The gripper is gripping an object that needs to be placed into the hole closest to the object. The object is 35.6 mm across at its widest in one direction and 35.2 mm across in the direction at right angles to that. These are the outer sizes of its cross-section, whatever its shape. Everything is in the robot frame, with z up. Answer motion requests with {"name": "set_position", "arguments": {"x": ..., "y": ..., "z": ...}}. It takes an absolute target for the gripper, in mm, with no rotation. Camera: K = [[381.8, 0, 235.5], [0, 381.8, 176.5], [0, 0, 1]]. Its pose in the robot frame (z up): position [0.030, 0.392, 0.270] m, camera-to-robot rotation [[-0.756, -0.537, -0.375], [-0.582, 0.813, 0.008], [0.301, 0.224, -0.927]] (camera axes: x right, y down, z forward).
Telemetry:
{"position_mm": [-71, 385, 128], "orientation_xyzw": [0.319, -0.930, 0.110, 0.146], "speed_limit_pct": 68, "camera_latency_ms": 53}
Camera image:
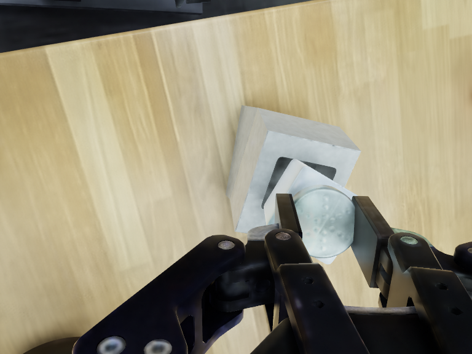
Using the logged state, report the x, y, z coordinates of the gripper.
[-71, 385, 128]
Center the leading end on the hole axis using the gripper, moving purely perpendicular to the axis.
{"name": "set_position", "arguments": {"x": -71, "y": 385, "z": 128}}
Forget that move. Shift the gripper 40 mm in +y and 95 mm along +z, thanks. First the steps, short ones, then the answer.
Now at [-71, 385, 128]
Move by [0, 40, 95]
x: -71 + 0 = -71
y: 385 + 40 = 425
z: 128 + 95 = 223
=> {"name": "set_position", "arguments": {"x": -71, "y": 425, "z": 223}}
